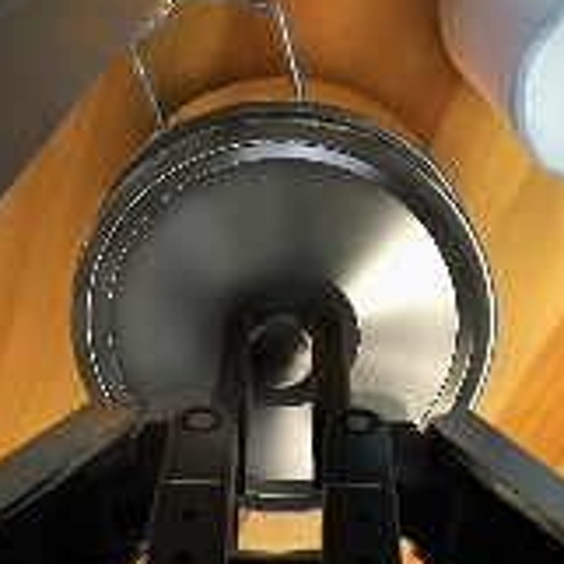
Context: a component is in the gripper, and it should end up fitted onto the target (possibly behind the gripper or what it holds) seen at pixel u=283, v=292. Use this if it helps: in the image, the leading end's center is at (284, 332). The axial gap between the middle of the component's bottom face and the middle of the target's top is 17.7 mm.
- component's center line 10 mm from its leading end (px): (283, 349)
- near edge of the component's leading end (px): (292, 117)
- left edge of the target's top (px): (85, 284)
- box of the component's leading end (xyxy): [74, 117, 492, 507]
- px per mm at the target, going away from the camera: 3.5
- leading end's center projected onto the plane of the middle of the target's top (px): (285, 293)

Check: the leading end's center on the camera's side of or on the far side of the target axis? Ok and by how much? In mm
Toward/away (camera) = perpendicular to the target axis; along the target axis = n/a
far side, 0.3 mm

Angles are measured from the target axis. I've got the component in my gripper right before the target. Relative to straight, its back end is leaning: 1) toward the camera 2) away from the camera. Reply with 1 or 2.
1

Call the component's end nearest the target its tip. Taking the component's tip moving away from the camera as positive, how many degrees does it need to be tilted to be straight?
-10°

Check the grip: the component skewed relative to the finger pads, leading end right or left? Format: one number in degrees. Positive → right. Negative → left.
0

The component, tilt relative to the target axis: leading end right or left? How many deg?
right, 1 degree
